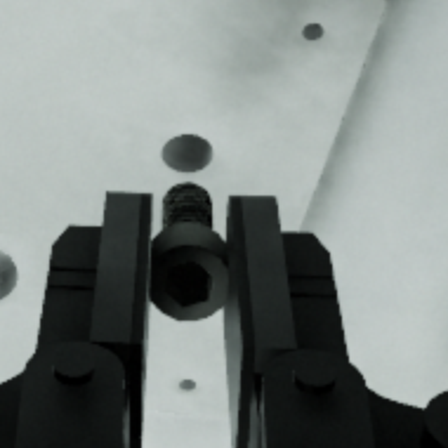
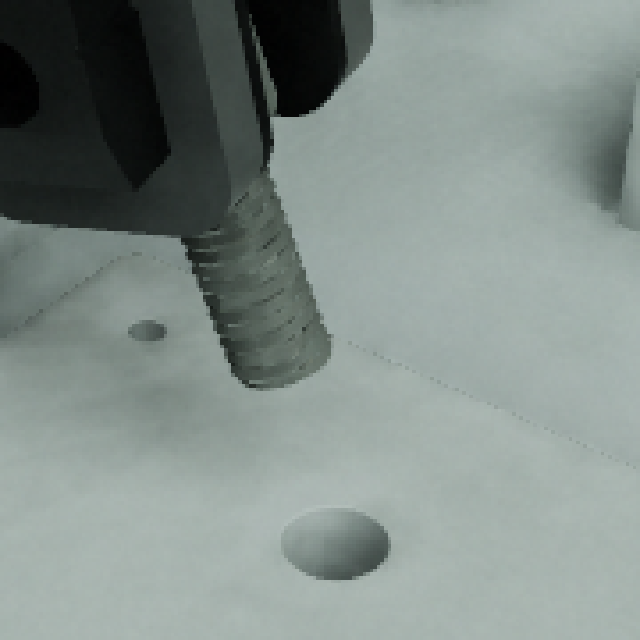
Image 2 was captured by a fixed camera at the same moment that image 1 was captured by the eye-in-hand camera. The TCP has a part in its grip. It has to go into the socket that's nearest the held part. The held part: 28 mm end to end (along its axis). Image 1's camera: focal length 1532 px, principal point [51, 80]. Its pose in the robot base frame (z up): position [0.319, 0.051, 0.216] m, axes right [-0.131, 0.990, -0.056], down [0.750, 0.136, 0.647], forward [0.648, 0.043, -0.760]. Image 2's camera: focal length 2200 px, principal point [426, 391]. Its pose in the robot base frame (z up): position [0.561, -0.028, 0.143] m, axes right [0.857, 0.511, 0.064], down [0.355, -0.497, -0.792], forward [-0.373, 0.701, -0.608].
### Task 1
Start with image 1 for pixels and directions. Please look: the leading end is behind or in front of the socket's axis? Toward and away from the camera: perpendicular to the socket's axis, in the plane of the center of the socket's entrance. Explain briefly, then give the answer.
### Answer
Image 1: leading end at [186, 203], socket at [187, 153]
Image 2: leading end at [282, 362], socket at [335, 541]
Let g be the gap along the axis, d the offset away from image 1's camera, and s the offset to the right in image 1
s ≈ -0.3 mm
In image 1 it looks 7.9 mm out along the axis: 0.68 g + 0.73 d = 7.9
In image 2 it looks 13.4 mm out along the axis: 0.75 g - 0.22 d + 0.63 s = 13.4
Solving: g = 16.7 mm, d = -4.8 mm
Final answer: in front
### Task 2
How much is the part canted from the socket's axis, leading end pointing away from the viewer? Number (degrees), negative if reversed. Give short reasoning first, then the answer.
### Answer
If it were straight, the part would be seen about 45° from end-on
It's seen about 24° from end-on
Its rear end leans 45 - 24 = 21° toward the viewer, so its leading end points away from the viewer
Final answer: 21
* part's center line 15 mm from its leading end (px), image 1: [187, 244]
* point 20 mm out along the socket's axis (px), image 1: [189, 239]
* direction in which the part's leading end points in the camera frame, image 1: [0.07, -0.33, 0.94]
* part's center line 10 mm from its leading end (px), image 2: [241, 249]
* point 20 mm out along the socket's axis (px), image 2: [345, 341]
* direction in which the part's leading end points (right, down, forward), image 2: [0.28, 0.83, 0.49]
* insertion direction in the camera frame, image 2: [-0.06, 0.79, 0.61]
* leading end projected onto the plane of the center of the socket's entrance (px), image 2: [278, 528]
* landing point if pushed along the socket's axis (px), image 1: [185, 132]
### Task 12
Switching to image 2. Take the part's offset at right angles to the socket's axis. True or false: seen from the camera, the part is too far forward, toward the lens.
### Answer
False
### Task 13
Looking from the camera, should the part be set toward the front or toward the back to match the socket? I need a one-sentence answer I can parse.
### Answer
It should be set toward the front.
